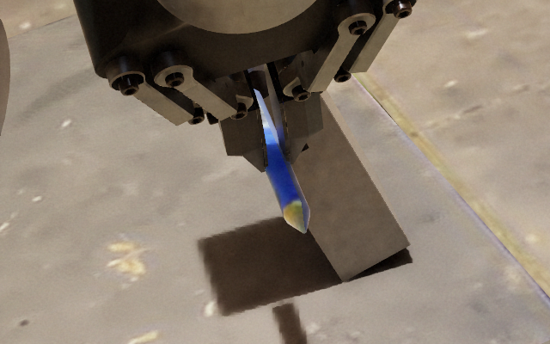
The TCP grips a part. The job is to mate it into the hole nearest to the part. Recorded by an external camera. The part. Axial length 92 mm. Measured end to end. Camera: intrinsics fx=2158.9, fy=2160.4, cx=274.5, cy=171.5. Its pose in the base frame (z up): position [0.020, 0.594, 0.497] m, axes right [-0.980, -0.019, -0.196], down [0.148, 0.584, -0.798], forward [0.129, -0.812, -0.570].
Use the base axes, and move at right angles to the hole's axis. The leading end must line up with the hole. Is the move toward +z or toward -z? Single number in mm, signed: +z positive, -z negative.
3

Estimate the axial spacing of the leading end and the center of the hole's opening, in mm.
2 mm

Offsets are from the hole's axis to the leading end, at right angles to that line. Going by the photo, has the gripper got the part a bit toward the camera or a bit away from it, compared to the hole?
A bit away from the camera, 3 mm.

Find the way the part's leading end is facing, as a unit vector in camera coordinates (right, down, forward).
[-0.19, -0.47, 0.86]

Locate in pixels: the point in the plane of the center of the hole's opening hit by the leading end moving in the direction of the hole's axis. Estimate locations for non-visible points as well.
x=248, y=96

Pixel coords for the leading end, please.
x=249, y=99

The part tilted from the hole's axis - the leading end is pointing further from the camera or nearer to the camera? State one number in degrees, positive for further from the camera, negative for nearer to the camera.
5

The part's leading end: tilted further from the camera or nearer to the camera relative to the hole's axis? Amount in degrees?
further, 5°

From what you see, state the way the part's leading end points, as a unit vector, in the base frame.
[0.23, -0.97, -0.08]

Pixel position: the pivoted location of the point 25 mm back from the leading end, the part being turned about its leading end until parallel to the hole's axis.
x=265, y=137

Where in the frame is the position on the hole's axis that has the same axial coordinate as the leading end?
x=257, y=88

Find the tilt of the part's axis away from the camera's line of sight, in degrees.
28°

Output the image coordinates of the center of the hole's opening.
x=256, y=85

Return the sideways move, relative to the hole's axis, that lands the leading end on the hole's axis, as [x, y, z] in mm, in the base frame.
[-3.3, -0.8, 3.2]

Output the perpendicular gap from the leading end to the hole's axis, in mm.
5 mm
